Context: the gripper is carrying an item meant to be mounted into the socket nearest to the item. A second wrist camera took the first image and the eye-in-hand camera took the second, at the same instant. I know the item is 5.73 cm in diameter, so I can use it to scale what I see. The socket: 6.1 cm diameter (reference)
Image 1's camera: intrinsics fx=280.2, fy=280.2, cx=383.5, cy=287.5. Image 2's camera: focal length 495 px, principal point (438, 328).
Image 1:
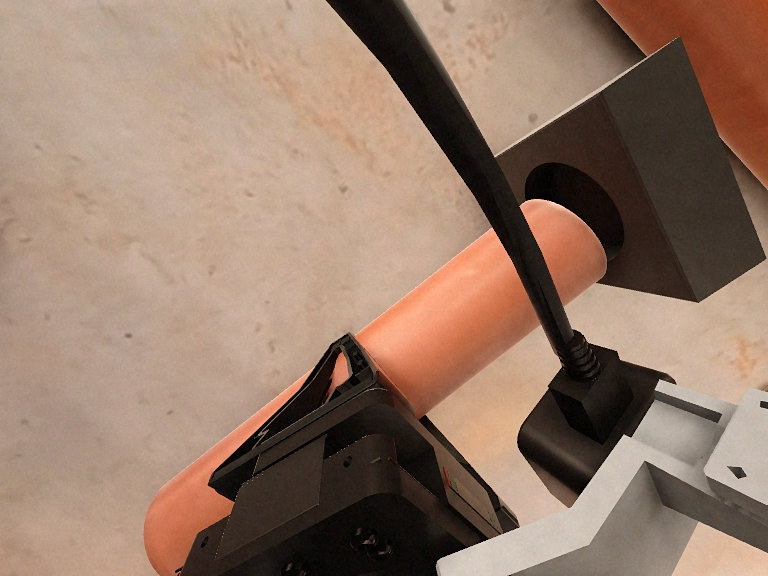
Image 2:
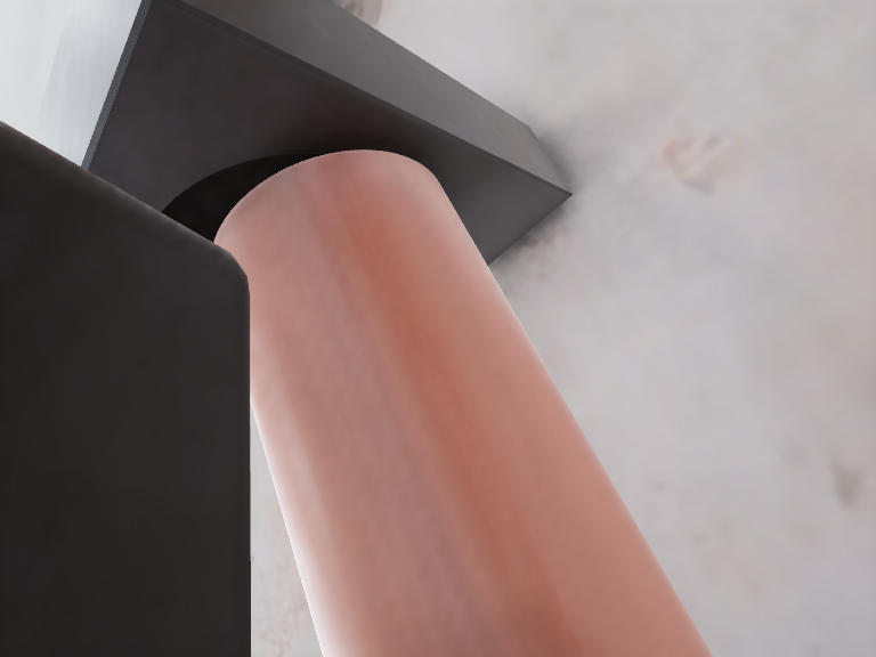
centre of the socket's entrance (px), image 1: (566, 215)
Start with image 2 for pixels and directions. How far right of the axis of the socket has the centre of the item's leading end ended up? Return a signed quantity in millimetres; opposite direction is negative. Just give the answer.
12.5
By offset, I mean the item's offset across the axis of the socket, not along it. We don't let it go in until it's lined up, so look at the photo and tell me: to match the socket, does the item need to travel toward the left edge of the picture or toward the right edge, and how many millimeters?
Toward the left edge, 12.5 mm
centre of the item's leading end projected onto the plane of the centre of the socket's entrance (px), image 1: (568, 234)
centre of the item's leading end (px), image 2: (337, 244)
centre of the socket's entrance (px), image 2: (283, 246)
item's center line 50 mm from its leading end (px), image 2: (417, 430)
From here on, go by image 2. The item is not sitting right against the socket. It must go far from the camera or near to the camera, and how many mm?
Far from the camera, by 4.1 mm.
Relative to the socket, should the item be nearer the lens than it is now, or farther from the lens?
Farther
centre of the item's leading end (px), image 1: (557, 241)
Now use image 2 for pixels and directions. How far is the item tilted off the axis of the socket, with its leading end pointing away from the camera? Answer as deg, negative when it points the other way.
4
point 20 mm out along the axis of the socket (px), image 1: (534, 237)
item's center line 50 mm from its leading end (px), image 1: (486, 296)
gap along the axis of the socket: 7.2 mm
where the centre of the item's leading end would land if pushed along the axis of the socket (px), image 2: (328, 221)
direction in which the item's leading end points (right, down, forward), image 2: [-0.40, -0.82, 0.41]
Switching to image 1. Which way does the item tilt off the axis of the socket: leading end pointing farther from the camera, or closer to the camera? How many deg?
farther, 1 degree
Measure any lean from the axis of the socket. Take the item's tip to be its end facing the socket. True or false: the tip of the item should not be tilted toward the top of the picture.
True
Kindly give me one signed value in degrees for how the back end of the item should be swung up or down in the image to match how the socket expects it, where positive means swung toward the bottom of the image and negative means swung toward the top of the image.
-4°
